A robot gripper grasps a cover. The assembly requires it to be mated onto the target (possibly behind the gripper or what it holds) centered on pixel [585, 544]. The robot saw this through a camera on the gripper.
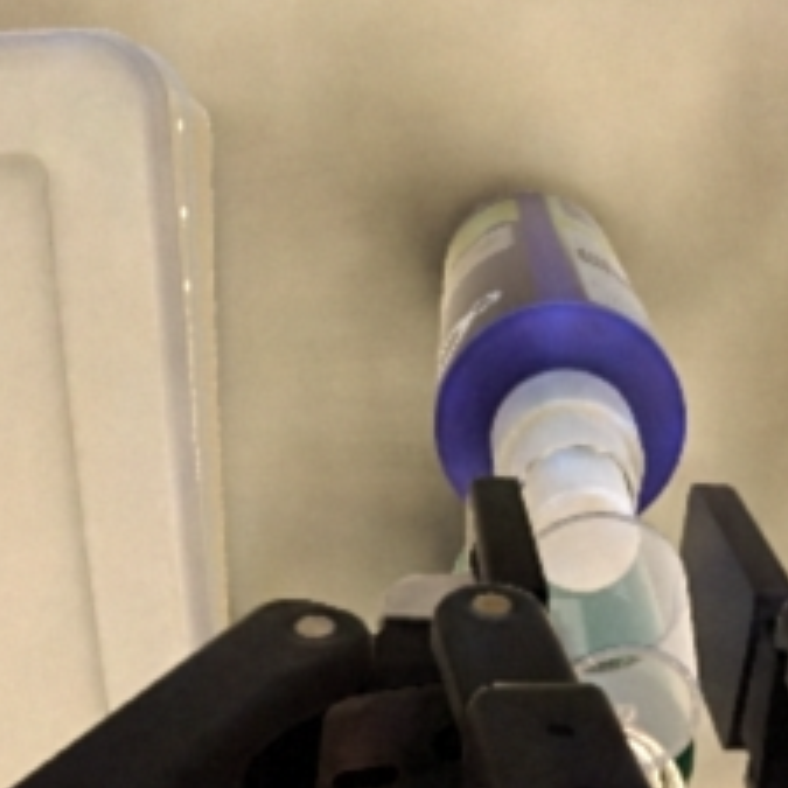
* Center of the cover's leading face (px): (595, 593)
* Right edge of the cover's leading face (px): (684, 574)
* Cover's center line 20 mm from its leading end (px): (613, 666)
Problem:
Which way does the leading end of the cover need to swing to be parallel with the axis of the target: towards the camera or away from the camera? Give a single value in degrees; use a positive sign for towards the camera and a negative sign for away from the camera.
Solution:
1
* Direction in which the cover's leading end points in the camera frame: [0.01, -0.40, 0.92]
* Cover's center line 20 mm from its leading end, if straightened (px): (609, 668)
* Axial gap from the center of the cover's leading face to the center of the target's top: 21.9 mm
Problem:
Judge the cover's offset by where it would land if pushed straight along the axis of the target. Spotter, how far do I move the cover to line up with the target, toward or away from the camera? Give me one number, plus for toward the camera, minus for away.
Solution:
-2.9 mm
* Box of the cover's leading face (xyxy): [504, 510, 685, 672]
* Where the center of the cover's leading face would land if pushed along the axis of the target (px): (582, 527)
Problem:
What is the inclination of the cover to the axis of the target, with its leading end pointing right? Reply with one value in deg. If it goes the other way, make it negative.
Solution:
-1
